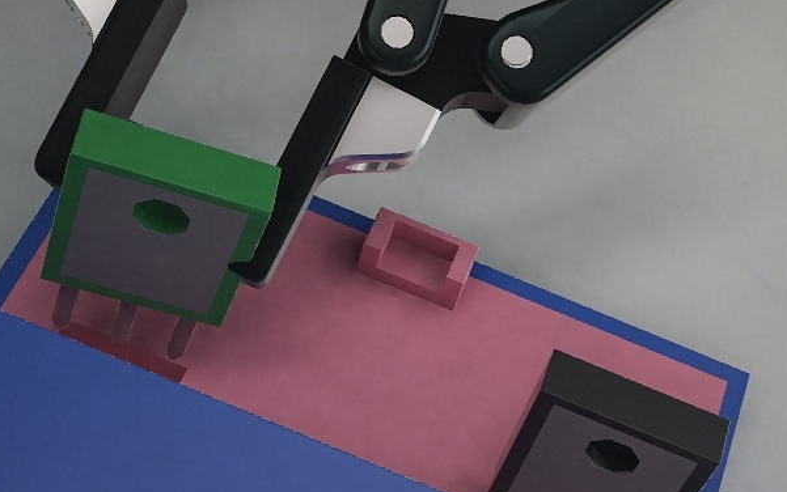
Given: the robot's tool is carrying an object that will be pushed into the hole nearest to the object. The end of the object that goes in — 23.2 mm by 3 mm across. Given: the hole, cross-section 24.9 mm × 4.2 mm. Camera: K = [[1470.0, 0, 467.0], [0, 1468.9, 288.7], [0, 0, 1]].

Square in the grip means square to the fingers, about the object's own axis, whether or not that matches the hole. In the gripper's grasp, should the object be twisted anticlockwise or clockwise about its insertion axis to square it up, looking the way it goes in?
Clockwise
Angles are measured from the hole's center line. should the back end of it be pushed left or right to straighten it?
left
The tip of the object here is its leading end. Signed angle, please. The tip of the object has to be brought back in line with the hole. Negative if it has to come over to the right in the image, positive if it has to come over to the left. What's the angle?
-9°
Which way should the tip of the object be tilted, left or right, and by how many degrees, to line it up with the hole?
Right, 9 degrees
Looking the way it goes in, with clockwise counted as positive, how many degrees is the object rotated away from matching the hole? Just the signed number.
-13
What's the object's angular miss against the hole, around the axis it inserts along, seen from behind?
13 degrees counterclockwise
